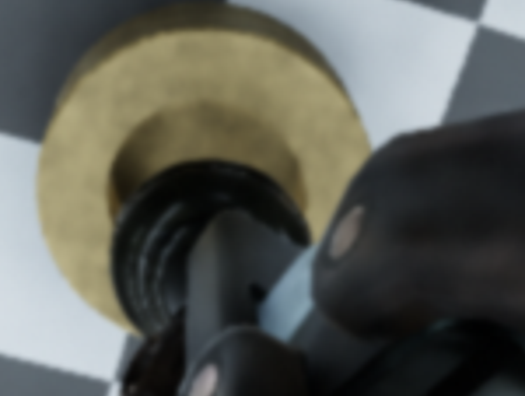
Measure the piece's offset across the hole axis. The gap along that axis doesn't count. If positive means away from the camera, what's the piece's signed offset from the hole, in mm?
+3 mm
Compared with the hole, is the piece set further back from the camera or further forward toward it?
Further back
